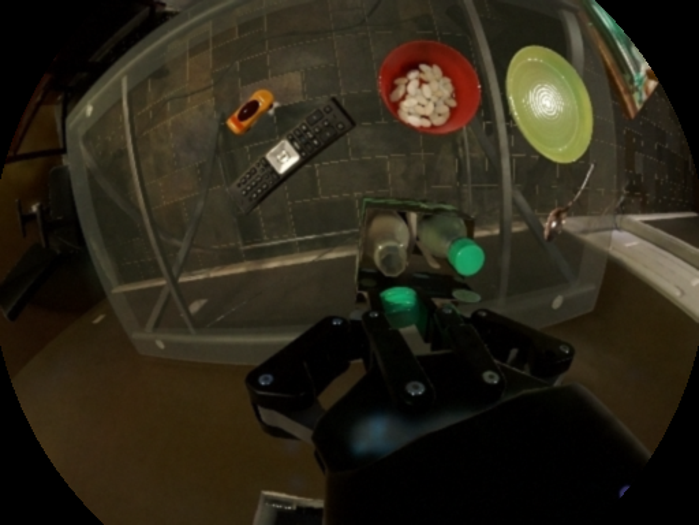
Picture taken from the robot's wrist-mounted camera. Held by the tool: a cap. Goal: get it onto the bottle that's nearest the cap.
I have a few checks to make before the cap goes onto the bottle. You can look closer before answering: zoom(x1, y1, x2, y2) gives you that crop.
zoom(330, 220, 470, 360)
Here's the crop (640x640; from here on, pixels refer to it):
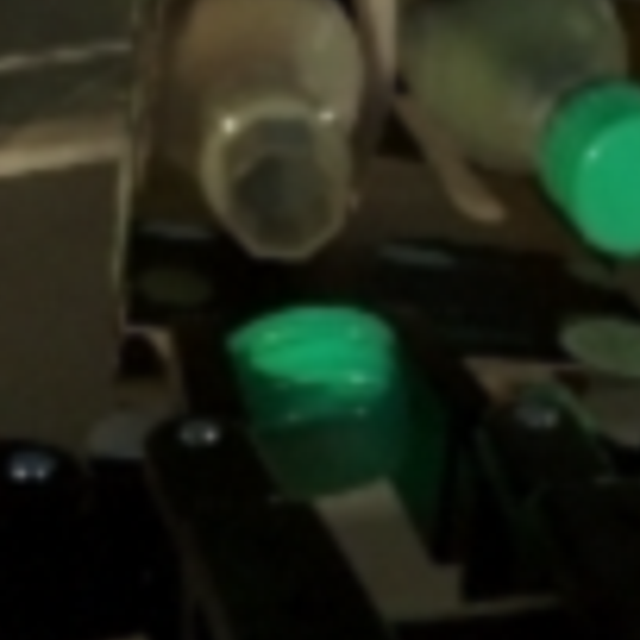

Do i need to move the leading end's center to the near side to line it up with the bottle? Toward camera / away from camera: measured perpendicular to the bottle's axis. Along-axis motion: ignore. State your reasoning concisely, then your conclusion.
Leading end at (305, 355), bottle at (285, 202)
Gap along the axis ≈ 28.4 mm
Pushed straight on, it lands at (285, 265)
Its miss has a component of 60.7 px to the far side
Scale that way ≈ 5.6 px/mm
Offset = 60.7 / 5.6 = 10.8 mm
So: yes

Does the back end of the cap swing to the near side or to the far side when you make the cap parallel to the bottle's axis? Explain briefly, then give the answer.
Leading end at (305, 355)
10 mm back along its center line: (313, 418)
If it were straight, that would be at (313, 394)
The difference has a component of 27.2 px to the far side
At about 6.08 px/mm, that's 27.2 / 6.08 = 4.5 mm
Its back end leans asin(4.5 / 10) = 27° that way, so its leading end points to the near side
So: near side

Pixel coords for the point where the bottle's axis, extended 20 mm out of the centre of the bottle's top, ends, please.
(299, 258)

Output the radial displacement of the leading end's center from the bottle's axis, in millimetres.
11.1
